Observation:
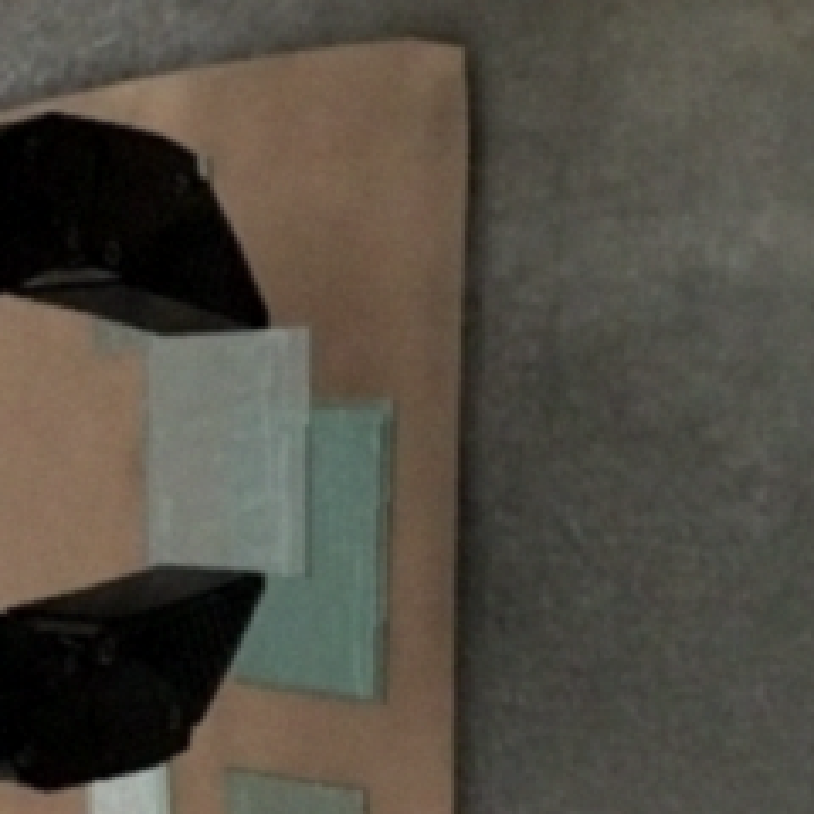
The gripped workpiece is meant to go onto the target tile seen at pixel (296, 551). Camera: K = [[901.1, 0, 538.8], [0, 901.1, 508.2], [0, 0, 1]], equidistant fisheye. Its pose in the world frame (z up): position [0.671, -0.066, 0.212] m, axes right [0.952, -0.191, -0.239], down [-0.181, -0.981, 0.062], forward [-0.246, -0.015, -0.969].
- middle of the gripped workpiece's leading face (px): [226, 450]
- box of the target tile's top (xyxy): [224, 406, 382, 700]
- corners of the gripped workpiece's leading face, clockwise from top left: [151, 336], [315, 328], [312, 574], [150, 563]
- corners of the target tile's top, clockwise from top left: [227, 406], [382, 411], [374, 700], [224, 675]
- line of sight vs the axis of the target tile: 30°
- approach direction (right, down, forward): [0.24, -0.06, 0.97]
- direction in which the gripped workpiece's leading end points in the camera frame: [0.18, -0.07, 0.98]
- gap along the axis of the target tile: 24.6 mm
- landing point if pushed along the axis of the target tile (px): [279, 450]

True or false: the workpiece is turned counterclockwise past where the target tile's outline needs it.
True

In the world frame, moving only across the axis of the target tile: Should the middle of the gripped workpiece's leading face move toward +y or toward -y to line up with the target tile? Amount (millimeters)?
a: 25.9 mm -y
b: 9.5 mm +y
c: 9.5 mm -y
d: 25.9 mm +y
a

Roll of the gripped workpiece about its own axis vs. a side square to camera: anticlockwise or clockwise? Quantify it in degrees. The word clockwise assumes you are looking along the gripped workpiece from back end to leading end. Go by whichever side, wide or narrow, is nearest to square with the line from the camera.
clockwise, 1°

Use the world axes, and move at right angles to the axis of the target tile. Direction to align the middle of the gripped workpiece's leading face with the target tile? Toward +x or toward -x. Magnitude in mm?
-x, 0.5 mm

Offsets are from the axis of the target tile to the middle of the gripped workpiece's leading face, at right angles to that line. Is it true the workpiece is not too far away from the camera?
No

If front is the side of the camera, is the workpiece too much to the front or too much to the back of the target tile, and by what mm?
Too much to the back, 1.9 mm.

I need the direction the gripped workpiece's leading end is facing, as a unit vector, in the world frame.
[-0.06, 0.02, -1.00]

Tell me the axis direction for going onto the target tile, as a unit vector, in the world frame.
[0.00, 0.00, -1.00]

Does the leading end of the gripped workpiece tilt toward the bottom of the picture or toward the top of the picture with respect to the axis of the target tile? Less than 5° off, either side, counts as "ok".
ok

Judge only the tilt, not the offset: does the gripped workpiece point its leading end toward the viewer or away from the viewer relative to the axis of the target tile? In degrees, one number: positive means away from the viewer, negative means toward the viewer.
+3

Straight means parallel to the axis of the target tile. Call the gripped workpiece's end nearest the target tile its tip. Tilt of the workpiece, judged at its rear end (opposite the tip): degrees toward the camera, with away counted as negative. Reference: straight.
3°

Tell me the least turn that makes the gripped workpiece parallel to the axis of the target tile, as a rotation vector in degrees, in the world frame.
[-1, -3, 0]
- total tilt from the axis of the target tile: 4°
